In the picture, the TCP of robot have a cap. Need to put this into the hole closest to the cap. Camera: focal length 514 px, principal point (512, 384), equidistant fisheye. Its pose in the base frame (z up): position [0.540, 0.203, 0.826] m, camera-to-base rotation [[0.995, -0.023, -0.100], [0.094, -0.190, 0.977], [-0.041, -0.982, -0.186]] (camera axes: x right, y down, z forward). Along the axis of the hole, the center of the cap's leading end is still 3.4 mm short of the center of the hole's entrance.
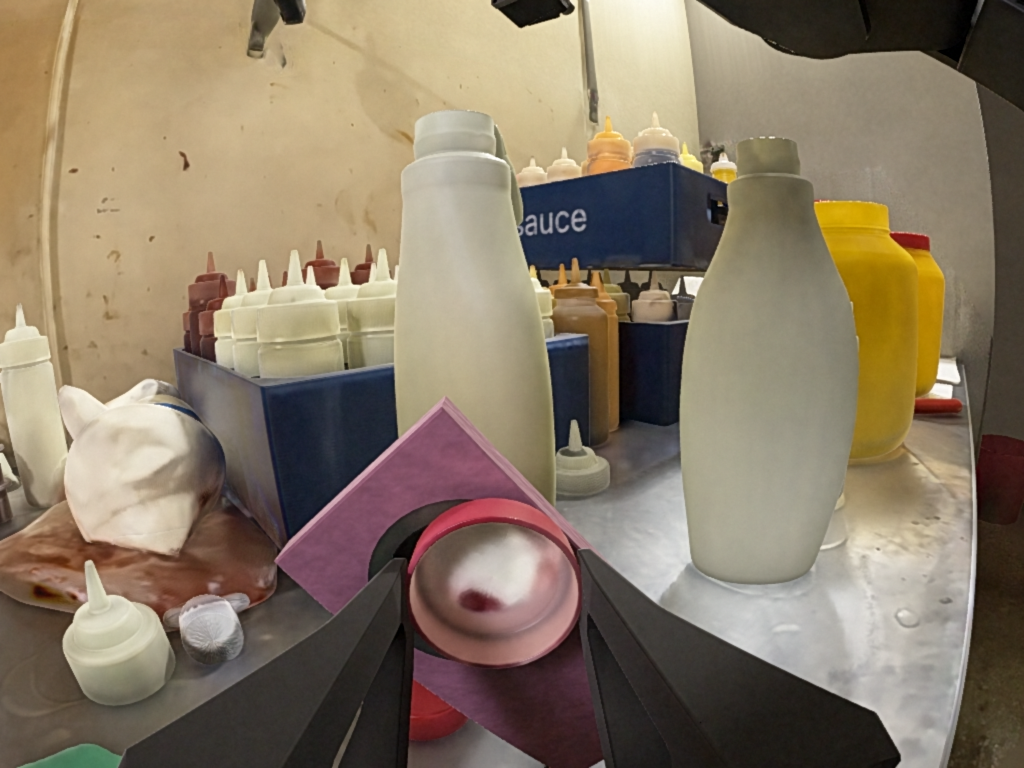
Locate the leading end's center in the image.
(493, 569)
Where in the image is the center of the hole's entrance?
(466, 588)
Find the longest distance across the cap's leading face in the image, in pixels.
157
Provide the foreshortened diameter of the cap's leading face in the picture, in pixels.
137
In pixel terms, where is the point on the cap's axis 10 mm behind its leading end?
(493, 590)
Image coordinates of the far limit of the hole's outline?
(465, 648)
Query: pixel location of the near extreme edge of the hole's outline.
(467, 517)
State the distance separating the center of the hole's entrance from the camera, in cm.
13.1 cm
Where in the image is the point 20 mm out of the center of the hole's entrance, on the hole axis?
(462, 638)
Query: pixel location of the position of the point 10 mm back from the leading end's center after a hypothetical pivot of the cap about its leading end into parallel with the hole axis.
(493, 592)
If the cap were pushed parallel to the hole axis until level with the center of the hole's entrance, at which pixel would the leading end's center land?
(493, 562)
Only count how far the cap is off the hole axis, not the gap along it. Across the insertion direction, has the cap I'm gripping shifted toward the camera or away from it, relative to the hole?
It has shifted toward the camera.
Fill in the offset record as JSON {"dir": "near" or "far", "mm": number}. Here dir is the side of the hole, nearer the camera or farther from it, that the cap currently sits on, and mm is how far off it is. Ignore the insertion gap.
{"dir": "near", "mm": 8.0}
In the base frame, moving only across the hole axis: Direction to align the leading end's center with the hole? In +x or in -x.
-x
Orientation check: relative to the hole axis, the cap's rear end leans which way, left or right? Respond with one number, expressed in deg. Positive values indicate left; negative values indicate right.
0.0
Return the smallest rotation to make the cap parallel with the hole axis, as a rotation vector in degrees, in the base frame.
[4, 1, 0]
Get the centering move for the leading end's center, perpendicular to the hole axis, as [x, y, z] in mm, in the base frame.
[-7.0, -1.0, -7.4]
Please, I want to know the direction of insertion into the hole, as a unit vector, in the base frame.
[-0.14, 0.99, 0.00]
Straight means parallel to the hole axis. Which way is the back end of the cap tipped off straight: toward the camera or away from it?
The back end is tipped toward the camera.
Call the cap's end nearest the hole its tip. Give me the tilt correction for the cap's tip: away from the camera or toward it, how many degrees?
Toward the camera, 4.1°
